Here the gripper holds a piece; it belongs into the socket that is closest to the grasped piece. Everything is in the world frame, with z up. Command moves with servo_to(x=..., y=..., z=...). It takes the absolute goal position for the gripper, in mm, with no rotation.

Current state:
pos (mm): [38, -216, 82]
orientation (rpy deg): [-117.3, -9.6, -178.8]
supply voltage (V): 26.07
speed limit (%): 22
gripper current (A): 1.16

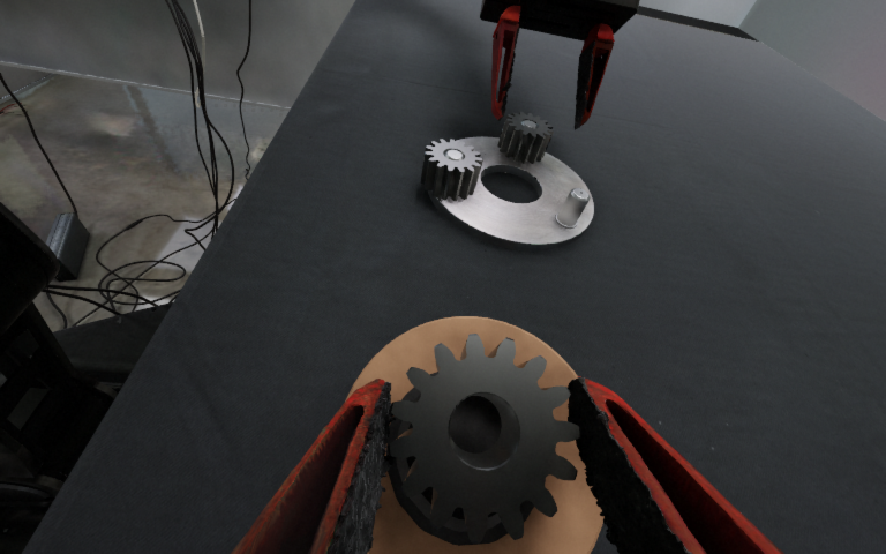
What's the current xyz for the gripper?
[38, -216, 82]
